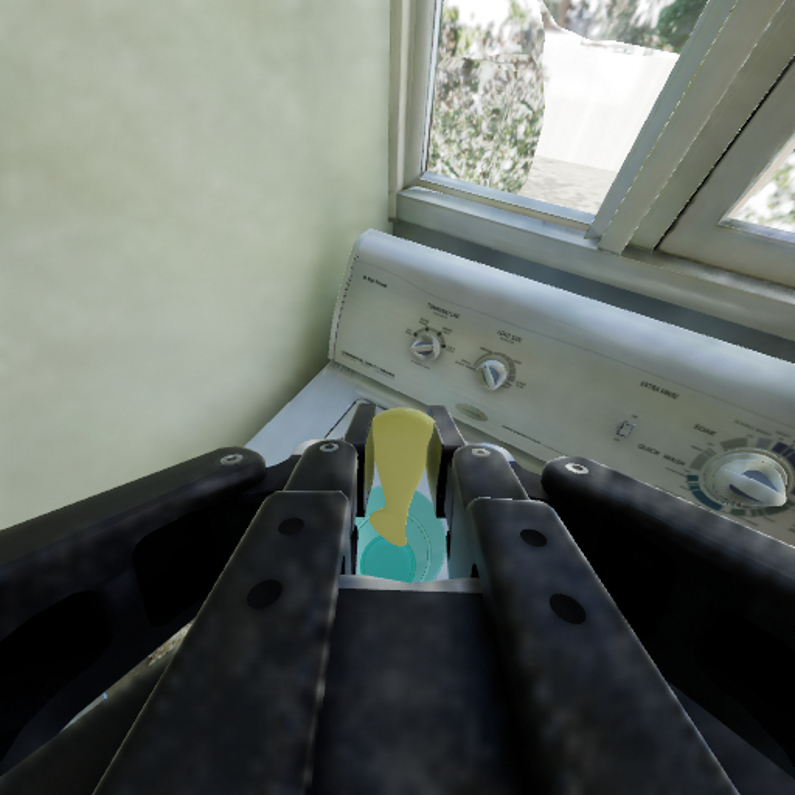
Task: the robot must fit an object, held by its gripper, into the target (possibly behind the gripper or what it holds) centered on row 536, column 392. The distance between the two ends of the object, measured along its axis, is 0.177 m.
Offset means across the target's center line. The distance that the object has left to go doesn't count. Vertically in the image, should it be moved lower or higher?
Higher

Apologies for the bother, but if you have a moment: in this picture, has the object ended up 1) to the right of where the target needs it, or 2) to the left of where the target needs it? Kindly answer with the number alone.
1

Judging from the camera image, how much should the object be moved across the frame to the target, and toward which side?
4.9 mm toward the left

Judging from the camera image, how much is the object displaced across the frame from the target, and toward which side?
4.9 mm toward the right
